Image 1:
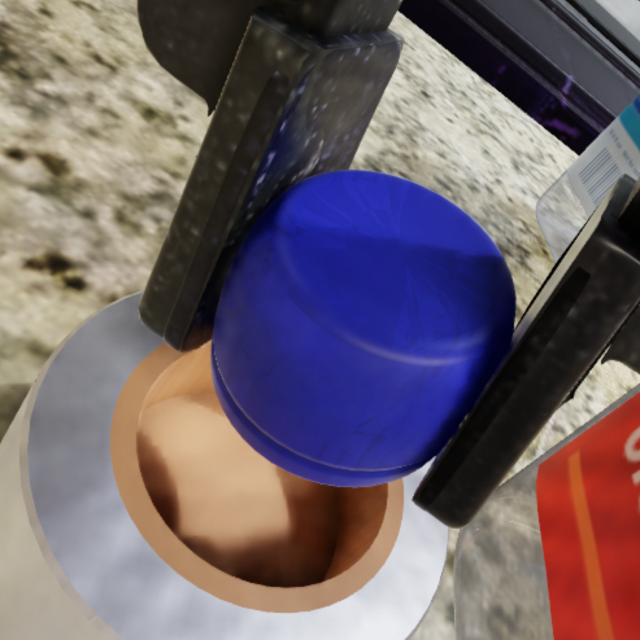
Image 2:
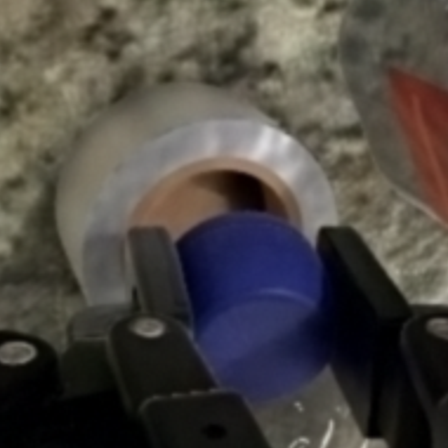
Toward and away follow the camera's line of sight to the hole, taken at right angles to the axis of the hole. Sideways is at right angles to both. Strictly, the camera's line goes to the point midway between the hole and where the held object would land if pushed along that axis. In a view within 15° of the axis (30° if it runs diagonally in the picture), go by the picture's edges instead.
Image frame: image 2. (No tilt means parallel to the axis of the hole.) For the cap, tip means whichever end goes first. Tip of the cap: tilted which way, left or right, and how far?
15° to the right
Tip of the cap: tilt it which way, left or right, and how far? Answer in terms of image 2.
15° to the left
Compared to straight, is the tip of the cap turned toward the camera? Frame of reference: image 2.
Yes
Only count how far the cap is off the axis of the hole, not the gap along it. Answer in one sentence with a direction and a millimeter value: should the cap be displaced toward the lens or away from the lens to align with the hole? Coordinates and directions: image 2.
It should be displaced 2 mm away from the lens.
